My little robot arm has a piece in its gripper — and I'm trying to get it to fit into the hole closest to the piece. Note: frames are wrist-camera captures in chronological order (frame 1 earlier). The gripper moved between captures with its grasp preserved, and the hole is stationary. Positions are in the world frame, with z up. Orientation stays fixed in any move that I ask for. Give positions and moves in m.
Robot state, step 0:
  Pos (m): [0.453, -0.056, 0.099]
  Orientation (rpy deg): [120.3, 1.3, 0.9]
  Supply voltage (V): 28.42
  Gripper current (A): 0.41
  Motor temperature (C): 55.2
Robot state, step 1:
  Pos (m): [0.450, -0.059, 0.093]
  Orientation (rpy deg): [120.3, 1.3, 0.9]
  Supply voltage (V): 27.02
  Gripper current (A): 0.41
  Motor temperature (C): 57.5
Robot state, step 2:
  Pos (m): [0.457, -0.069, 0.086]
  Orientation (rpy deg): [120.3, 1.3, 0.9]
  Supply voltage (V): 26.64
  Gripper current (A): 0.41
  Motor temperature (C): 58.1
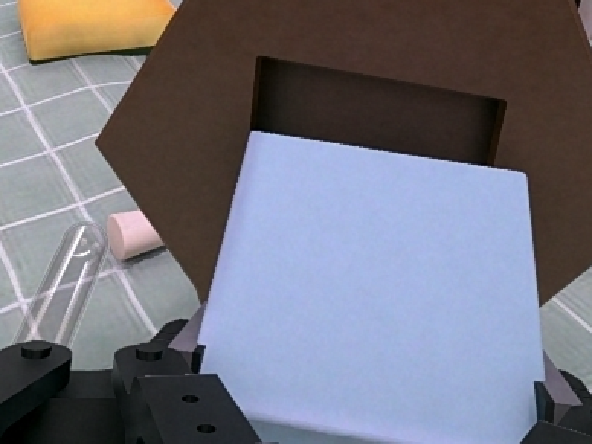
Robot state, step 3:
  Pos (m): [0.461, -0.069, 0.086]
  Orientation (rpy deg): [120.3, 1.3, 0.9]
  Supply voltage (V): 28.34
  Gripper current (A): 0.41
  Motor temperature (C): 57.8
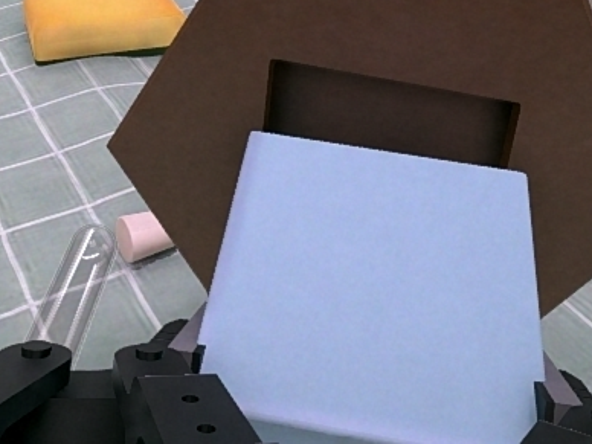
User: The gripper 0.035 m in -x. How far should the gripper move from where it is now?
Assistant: [-0.035, 0.000, 0.000]

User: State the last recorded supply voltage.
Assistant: 28.34 V
